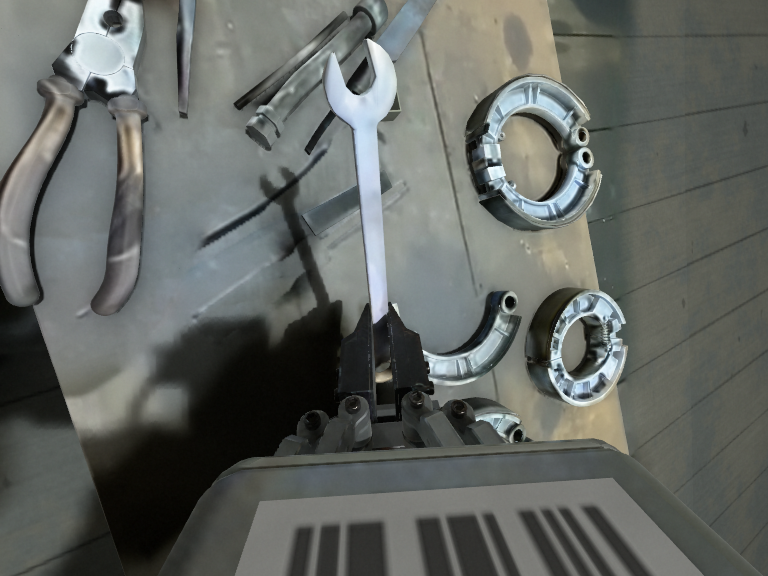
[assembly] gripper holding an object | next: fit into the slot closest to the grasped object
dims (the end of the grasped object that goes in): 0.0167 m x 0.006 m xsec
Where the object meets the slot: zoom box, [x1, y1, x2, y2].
[270, 280, 500, 510]
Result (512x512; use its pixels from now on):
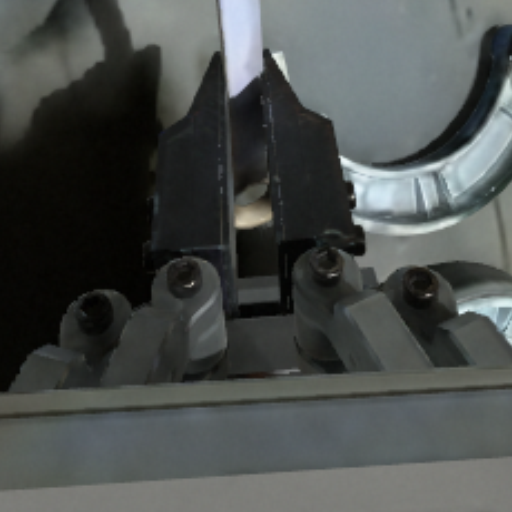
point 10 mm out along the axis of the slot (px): (257, 273)
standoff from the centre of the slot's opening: 26 mm
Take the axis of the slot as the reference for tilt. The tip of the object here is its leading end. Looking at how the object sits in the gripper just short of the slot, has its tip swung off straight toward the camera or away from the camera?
Its tip has swung 9° away from the camera.
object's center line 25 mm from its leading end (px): (247, 143)
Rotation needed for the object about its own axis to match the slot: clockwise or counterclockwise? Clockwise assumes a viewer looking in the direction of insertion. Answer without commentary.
clockwise
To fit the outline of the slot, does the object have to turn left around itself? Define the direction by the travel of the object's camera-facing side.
yes
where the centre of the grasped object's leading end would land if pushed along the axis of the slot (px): (259, 298)
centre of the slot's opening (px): (260, 302)
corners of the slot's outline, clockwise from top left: (221, 292), (296, 285), (300, 313), (221, 320)
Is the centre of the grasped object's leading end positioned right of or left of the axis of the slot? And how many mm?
0 mm
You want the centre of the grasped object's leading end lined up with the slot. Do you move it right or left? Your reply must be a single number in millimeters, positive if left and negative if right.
0
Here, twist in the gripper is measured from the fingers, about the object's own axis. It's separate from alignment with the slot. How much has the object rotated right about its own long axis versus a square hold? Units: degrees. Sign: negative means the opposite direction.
19
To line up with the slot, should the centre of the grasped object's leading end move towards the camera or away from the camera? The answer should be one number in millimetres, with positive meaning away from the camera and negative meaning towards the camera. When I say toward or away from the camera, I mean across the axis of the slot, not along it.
-2
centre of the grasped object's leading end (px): (253, 218)
